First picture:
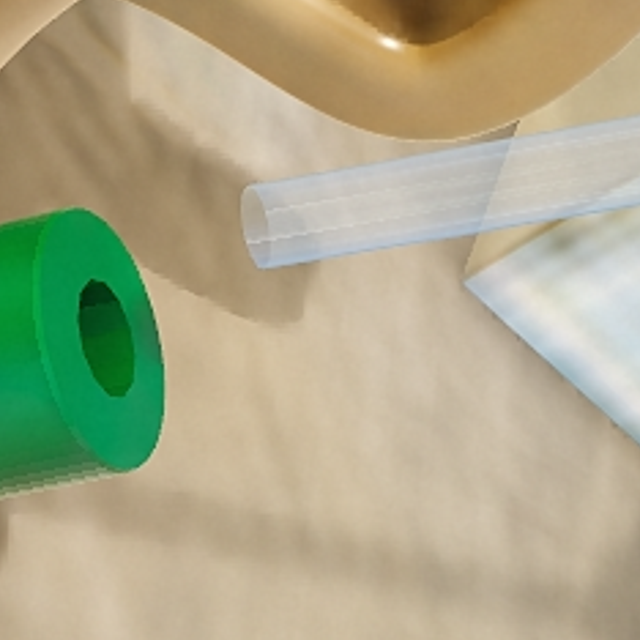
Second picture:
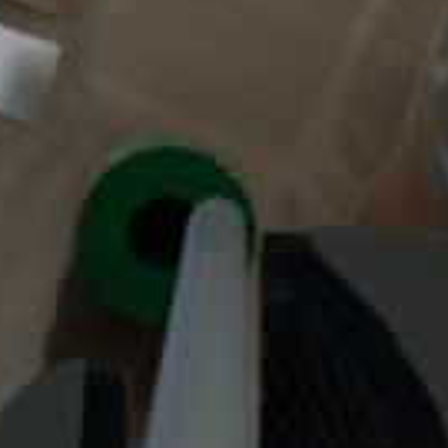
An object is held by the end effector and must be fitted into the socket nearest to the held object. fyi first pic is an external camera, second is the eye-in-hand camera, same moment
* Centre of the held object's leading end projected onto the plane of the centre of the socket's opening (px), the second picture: [211, 213]
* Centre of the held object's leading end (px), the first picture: [255, 227]
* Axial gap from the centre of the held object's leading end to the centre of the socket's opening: 17.9 mm

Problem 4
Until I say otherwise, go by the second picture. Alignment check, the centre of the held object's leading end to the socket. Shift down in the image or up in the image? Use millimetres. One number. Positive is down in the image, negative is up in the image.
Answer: +3.4

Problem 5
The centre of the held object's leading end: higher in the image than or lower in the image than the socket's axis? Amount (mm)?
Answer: 3.4 mm higher
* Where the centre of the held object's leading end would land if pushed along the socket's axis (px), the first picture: [82, 268]
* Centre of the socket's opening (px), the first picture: [107, 338]

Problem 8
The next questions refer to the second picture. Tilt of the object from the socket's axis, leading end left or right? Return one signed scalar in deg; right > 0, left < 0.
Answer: +3.1

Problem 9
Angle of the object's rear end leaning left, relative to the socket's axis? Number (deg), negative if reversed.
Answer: +3.1
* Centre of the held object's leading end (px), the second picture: [216, 225]
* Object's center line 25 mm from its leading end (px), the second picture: [215, 246]

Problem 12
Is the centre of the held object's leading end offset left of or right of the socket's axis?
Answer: Right

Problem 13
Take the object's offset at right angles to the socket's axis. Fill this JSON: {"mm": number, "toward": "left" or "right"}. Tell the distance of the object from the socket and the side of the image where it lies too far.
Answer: {"mm": 6.5, "toward": "right"}

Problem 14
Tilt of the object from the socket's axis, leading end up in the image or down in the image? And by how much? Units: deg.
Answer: 0.9° up
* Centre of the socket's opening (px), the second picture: [167, 236]
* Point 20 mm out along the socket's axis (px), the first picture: [299, 295]
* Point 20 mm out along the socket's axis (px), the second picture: [170, 251]
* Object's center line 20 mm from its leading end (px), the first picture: [463, 191]

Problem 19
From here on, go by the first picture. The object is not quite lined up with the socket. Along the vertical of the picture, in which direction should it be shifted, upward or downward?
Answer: Downward
